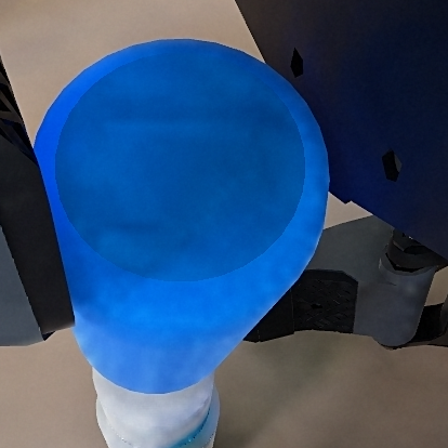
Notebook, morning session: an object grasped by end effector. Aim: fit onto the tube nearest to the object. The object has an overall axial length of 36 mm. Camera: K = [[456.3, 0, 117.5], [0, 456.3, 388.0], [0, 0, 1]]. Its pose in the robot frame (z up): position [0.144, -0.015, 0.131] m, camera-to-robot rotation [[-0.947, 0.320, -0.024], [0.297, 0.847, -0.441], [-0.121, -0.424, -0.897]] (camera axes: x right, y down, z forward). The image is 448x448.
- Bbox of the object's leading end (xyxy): [72, 236, 236, 394]
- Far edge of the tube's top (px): (147, 312)
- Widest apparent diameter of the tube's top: 124 px
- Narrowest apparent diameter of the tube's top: 109 px

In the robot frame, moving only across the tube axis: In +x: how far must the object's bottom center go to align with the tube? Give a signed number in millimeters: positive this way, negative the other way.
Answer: 1.4

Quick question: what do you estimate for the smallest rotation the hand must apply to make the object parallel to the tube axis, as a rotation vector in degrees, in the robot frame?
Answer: [18, 0, 0]
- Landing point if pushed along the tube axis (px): (157, 357)
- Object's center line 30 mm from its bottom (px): (171, 207)
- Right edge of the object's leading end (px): (236, 306)
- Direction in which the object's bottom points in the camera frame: [0.03, 0.14, 0.99]

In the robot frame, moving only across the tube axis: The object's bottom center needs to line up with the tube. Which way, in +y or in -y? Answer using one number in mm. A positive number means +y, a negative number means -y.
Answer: 1.0
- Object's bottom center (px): (154, 313)

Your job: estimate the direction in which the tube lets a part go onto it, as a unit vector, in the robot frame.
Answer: [0.00, 0.00, -1.00]
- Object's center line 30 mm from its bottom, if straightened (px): (137, 127)
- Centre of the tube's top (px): (152, 364)

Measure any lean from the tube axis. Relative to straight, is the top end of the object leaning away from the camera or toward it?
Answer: It leans 17 degrees toward the camera.

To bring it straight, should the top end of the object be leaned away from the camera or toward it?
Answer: Lean it 17 degrees away from the camera.

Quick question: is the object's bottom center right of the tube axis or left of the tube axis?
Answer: Right

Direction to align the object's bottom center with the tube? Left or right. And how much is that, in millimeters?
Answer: Left, 1.1 mm

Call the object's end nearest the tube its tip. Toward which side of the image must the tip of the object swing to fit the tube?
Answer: Right

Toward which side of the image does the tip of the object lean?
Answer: Left
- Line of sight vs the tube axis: 28°

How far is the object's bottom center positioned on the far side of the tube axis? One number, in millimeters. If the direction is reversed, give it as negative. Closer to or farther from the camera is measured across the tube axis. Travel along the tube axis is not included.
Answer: 1.3
